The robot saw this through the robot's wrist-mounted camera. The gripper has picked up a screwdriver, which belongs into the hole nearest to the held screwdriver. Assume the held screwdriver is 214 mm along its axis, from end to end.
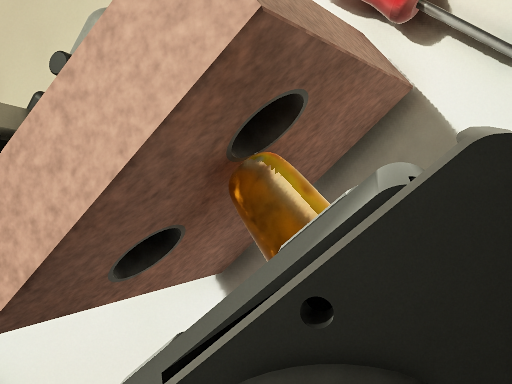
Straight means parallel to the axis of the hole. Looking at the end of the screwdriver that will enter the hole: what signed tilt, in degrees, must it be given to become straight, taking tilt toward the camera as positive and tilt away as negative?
-9°

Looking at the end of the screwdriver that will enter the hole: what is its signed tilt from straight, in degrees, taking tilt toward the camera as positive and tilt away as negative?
9°

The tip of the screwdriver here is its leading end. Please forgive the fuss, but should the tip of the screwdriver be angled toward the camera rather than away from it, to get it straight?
No

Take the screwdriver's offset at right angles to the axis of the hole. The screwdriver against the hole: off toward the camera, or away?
away

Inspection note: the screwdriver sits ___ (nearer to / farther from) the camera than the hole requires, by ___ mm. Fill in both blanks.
Farther from, 6.1 mm

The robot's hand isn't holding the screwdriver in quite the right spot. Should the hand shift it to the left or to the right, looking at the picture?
It should shift it to the right.
